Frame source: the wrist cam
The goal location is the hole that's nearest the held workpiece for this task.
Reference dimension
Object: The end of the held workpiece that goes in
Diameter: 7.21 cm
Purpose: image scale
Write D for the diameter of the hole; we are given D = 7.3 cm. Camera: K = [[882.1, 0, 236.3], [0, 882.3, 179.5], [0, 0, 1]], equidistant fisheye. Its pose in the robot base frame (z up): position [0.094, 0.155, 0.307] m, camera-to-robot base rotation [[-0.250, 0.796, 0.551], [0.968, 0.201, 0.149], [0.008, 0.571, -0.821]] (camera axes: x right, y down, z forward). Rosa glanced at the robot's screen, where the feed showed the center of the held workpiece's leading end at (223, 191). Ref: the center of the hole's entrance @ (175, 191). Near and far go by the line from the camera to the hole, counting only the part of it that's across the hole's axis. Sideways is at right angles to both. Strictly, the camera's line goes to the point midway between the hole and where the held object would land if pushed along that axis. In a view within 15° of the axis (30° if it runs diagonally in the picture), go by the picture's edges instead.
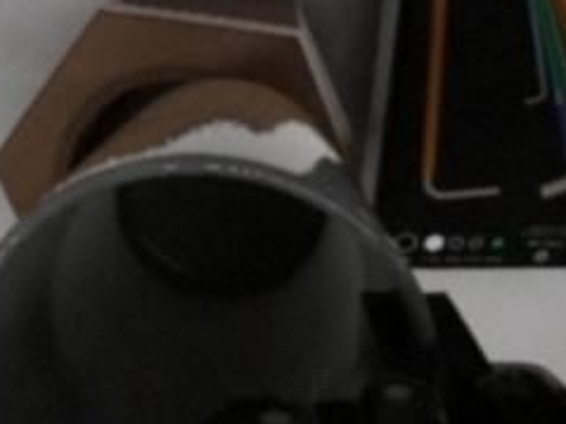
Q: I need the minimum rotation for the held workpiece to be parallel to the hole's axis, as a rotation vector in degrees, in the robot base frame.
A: [4, 0, 1]
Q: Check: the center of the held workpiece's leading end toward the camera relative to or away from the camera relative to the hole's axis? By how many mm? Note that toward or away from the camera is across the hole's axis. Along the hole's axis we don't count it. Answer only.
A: Toward, 12 mm
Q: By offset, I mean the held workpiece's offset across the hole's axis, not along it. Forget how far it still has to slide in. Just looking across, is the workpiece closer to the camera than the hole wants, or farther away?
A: closer
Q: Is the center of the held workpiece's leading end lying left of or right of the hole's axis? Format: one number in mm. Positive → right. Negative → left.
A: 14
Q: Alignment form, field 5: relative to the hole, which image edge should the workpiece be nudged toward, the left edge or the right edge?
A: Left edge
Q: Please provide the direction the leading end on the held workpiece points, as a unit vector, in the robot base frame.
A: [0.32, 0.11, -0.94]
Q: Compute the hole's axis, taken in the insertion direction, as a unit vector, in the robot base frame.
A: [0.31, 0.18, -0.93]
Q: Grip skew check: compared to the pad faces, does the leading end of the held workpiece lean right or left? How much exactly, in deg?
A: Right, 2°
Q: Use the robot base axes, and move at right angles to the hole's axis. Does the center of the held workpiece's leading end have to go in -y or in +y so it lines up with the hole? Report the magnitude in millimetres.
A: -y, 15 mm
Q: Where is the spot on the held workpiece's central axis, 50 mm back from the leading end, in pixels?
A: (216, 245)
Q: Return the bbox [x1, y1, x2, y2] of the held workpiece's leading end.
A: [110, 78, 336, 296]
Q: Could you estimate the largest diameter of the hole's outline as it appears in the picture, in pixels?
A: 223 px
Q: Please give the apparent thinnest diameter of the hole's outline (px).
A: 211 px
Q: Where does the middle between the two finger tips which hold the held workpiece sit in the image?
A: (401, 338)
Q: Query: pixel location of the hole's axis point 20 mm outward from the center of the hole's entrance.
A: (165, 209)
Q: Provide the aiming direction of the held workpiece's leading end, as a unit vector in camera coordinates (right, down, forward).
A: [0.02, -0.26, 0.96]
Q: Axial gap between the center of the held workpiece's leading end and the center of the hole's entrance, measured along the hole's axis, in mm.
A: Unclear at this size: roughly 3 to 33 mm. A closer look would help.
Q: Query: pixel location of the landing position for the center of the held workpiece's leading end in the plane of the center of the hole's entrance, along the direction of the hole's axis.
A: (228, 179)
